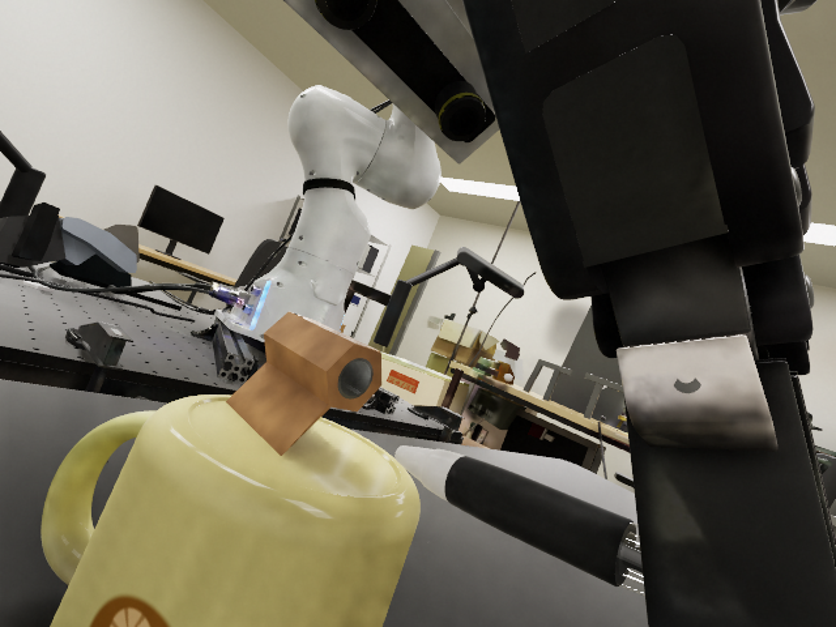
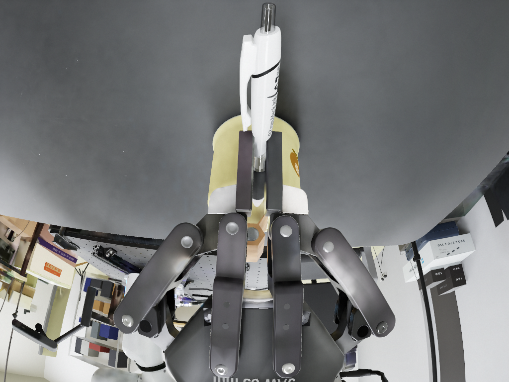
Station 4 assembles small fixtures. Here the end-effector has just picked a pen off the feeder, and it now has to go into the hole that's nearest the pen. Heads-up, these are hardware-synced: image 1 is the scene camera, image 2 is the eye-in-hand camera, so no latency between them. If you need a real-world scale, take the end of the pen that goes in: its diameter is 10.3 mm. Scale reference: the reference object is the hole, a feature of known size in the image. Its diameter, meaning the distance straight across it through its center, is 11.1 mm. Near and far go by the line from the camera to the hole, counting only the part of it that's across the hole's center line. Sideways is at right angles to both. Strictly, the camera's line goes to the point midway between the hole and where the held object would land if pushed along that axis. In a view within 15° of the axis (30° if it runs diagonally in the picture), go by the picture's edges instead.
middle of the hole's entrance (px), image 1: (355, 378)
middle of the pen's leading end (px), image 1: (400, 453)
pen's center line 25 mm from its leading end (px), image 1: (484, 490)
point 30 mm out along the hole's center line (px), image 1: (425, 418)
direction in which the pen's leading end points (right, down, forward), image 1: [-0.73, -0.09, 0.68]
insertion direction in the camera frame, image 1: [-0.68, -0.24, 0.69]
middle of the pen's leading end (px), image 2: (256, 204)
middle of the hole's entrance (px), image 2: (251, 234)
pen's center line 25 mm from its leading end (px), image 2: (257, 188)
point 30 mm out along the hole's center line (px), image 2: (251, 215)
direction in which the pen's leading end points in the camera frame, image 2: [-0.02, 0.46, 0.89]
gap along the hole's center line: 29.6 mm
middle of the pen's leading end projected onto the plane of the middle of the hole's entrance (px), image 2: (255, 223)
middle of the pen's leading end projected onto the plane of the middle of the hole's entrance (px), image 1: (334, 407)
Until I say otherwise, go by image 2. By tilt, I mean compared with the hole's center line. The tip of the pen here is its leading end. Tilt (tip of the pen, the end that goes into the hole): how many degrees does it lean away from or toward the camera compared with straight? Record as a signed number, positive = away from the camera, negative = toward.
8.6°
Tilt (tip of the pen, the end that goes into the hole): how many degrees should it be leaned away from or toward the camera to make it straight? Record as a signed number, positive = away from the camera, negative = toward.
-8.6°
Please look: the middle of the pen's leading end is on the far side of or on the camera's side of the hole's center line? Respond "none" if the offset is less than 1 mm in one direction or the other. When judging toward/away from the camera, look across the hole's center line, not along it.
far side
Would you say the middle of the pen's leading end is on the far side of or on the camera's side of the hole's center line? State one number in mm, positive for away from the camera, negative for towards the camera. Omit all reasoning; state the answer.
+9.8
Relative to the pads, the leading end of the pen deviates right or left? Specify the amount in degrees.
0.2° left
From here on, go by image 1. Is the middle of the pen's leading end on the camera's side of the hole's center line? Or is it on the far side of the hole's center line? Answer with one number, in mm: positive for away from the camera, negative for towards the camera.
-1.0
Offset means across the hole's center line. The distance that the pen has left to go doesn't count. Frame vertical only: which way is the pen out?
Toward the bottom
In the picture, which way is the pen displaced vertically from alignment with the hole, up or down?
Down
